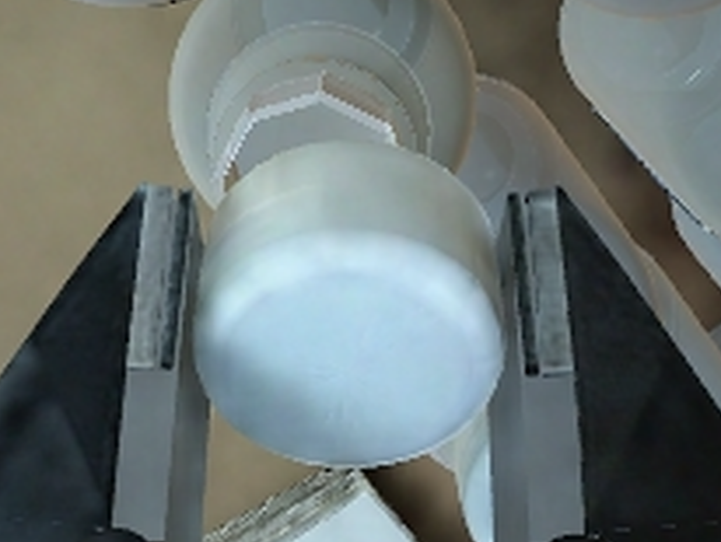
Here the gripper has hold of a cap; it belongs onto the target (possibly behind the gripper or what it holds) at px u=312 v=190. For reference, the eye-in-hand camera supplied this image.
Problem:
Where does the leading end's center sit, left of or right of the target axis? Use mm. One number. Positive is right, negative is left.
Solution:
5.2

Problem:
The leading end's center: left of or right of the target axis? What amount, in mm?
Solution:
Right, 5.2 mm

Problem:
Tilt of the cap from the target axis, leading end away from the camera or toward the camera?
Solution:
Toward

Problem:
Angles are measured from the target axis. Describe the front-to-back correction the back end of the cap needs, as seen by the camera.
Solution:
Leaning toward the camera

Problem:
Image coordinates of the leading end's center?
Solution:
[350, 259]

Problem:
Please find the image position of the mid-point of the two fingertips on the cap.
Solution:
[350, 269]

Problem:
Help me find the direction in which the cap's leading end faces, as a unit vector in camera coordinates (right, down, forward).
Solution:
[0.01, -0.50, 0.87]

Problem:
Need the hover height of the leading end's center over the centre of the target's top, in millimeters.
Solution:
28.1 mm

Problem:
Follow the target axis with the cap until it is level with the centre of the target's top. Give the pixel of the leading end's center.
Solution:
[351, 191]

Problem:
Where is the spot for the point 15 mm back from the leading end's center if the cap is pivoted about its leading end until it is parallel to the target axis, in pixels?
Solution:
[349, 308]

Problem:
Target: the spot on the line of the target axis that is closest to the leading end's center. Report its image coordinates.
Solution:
[303, 258]
